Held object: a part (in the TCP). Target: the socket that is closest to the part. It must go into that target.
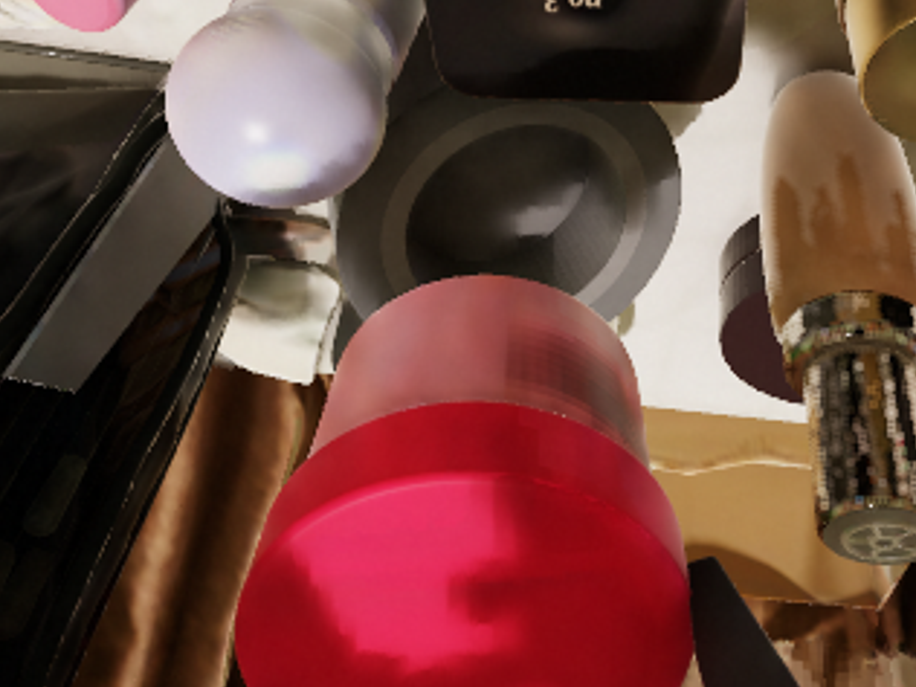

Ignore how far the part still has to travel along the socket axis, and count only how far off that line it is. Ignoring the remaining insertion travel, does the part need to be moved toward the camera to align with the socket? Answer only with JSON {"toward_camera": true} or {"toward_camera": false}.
{"toward_camera": false}
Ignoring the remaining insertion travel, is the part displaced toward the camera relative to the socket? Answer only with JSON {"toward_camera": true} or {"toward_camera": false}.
{"toward_camera": true}
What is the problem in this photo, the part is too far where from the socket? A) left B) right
A
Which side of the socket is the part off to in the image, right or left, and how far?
Left, 18.7 mm
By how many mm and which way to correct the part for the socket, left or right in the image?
18.7 mm right
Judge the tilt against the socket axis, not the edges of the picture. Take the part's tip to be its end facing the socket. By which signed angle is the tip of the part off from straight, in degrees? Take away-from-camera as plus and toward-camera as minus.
+9°
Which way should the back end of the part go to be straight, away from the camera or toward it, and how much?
Away from the camera, 9 degrees.
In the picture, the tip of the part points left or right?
right
